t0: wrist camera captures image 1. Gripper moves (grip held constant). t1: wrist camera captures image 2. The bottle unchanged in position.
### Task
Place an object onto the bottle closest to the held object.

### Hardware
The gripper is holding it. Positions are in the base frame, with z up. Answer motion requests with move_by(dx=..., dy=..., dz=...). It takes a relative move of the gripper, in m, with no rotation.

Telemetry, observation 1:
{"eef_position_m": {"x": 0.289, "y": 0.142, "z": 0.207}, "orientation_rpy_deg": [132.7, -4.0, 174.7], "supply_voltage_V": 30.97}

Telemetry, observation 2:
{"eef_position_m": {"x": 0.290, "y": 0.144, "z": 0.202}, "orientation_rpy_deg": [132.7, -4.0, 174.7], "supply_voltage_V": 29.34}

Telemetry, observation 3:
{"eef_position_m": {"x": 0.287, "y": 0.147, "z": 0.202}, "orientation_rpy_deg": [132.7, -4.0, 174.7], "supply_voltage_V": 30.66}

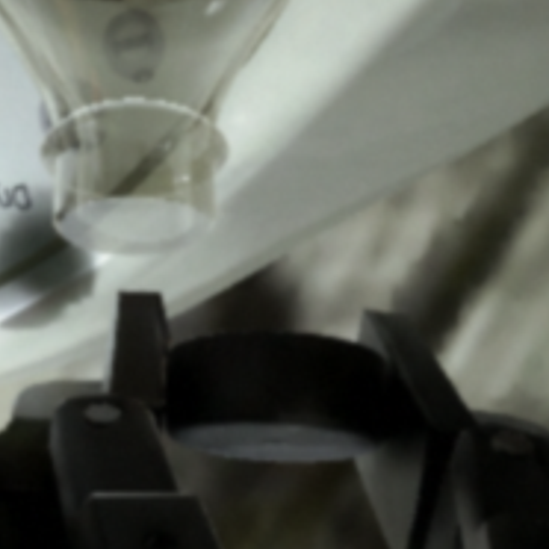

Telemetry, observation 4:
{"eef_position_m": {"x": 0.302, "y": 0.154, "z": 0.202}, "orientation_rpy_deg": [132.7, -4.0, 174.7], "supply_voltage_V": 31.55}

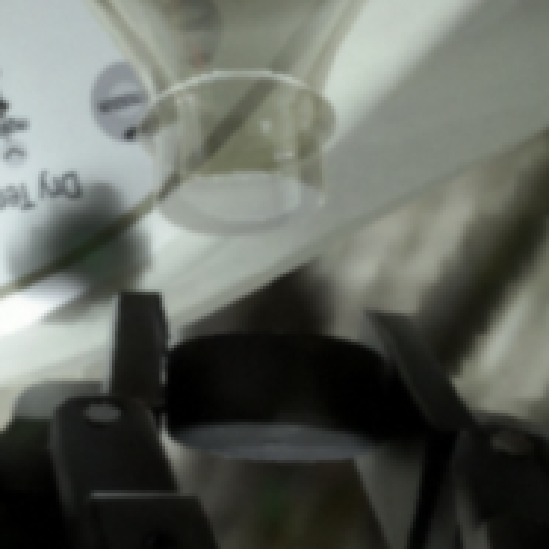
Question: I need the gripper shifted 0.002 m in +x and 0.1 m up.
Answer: move_by(dx=0.002, dy=0.000, dz=0.100)
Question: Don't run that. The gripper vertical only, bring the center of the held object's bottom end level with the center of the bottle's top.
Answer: move_by(dx=0.000, dy=0.000, dz=-0.022)
